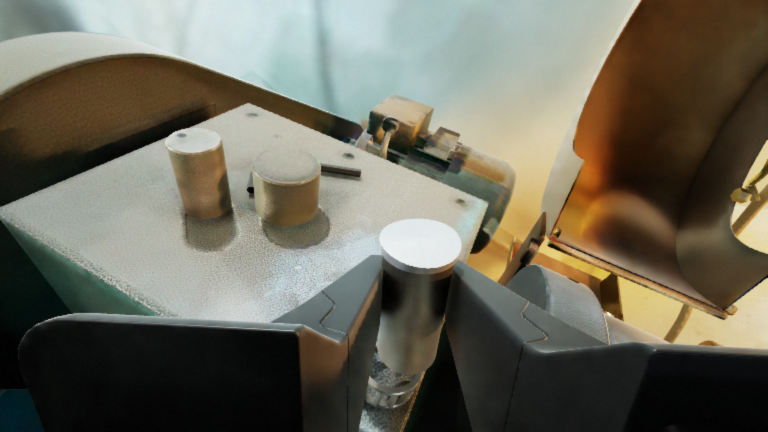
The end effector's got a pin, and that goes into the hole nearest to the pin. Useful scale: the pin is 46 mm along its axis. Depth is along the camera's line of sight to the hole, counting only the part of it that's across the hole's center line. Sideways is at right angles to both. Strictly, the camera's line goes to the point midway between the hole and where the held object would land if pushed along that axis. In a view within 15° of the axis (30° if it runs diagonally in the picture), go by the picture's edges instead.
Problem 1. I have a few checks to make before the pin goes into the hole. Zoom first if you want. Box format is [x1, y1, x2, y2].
[340, 172, 600, 432]
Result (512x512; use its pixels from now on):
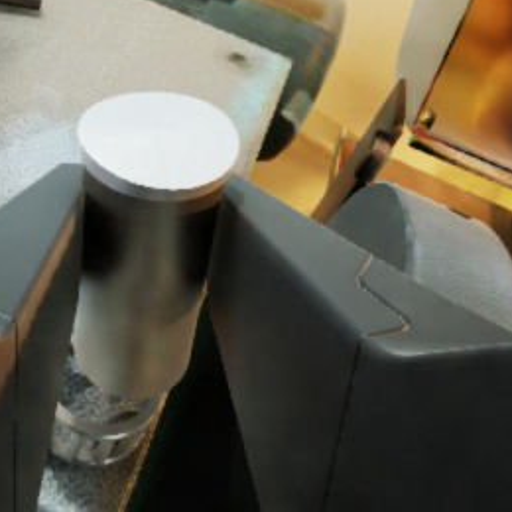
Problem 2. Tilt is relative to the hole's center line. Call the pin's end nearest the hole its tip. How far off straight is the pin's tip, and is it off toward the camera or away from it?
5°, toward the camera
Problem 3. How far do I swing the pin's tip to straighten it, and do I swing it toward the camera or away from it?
5°, away from the camera
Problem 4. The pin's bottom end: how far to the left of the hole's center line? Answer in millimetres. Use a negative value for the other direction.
-3.6
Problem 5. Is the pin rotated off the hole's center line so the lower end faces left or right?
Right
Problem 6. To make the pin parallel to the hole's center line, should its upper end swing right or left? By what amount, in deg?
Right, 11°
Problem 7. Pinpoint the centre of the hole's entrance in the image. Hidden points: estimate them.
(100, 364)
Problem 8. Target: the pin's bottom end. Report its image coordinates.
(131, 347)
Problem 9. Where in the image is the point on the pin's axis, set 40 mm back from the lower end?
(153, 165)
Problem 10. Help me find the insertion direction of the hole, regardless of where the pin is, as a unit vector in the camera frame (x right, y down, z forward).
[-0.18, 0.74, 0.65]
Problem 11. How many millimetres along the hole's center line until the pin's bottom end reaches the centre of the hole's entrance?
7.5 mm
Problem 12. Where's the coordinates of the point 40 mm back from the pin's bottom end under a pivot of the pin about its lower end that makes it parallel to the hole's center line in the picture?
(198, 201)
